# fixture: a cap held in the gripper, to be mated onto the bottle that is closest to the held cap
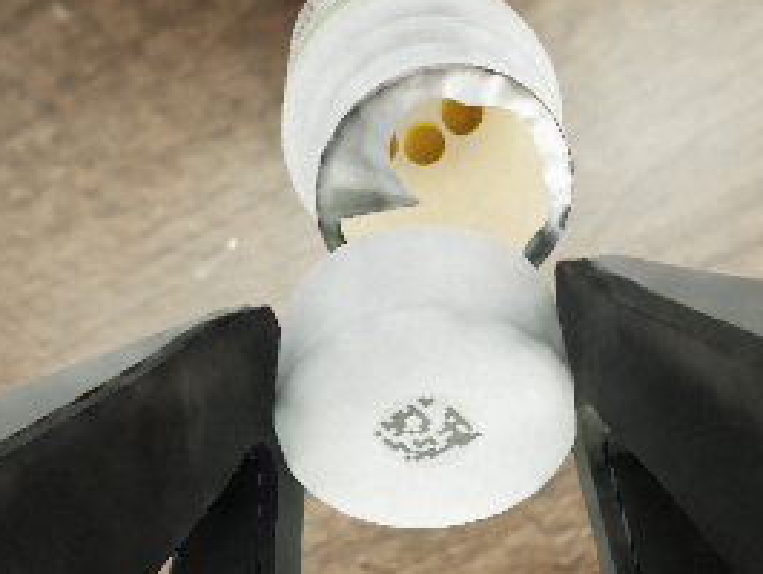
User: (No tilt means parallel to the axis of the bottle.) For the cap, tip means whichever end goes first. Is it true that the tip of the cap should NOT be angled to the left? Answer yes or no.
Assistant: no
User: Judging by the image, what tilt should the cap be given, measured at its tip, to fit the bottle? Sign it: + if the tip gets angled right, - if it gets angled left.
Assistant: -5°
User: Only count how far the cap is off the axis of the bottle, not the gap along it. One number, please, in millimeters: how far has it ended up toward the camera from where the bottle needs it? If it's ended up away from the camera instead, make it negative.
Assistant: -11.9 mm
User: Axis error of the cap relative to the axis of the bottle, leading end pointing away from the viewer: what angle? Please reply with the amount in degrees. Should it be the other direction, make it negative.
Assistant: -6
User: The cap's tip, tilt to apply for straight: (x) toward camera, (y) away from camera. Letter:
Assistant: y
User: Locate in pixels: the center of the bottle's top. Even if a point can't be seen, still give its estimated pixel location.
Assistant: (445, 201)
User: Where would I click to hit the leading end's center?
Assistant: (420, 344)
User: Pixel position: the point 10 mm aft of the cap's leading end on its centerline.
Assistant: (425, 418)
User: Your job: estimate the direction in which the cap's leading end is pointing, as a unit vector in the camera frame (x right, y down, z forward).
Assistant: [-0.02, -0.66, 0.75]
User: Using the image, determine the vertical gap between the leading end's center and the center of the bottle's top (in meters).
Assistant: 0.0023
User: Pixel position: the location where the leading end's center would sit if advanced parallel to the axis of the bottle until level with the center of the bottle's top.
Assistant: (418, 332)
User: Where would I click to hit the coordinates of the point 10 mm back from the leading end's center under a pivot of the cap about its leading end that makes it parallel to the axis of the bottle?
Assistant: (433, 406)
